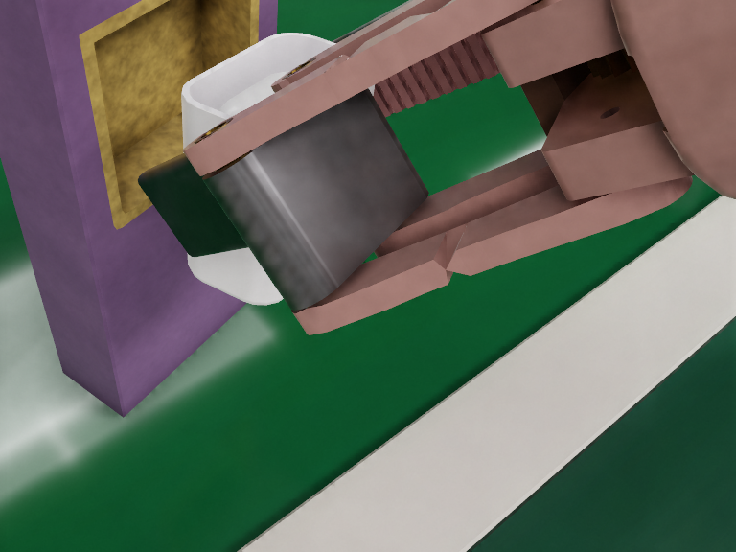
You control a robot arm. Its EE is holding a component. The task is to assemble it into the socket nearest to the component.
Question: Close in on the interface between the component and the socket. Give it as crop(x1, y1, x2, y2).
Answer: crop(0, 0, 400, 400)
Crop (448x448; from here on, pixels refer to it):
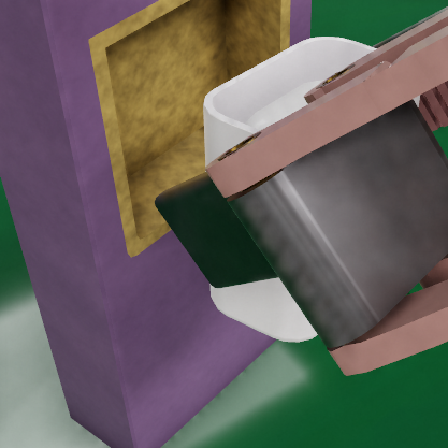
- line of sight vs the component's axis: 60°
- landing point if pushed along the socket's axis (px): (193, 128)
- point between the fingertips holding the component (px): (287, 166)

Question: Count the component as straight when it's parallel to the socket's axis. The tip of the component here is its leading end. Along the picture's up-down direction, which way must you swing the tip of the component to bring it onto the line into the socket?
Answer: Upward
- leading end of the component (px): (257, 165)
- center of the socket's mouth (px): (207, 99)

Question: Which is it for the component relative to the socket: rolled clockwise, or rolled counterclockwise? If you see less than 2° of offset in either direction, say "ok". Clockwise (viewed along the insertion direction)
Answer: clockwise

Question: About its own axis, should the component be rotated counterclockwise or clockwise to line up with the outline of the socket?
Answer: counterclockwise
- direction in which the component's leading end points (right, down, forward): [-0.87, -0.39, 0.31]
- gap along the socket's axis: 17.7 mm
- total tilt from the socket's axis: 7°
